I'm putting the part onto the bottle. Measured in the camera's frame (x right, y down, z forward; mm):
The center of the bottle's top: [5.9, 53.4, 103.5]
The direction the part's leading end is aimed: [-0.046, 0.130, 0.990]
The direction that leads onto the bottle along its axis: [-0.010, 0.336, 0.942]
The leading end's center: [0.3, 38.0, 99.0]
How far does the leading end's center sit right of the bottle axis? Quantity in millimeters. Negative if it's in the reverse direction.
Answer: -5.6
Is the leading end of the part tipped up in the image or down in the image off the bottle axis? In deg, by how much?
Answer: Up, 12°
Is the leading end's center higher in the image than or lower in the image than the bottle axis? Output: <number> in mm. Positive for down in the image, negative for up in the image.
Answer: -13.0
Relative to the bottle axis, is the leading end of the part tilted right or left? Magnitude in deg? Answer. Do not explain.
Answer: Left, 2°
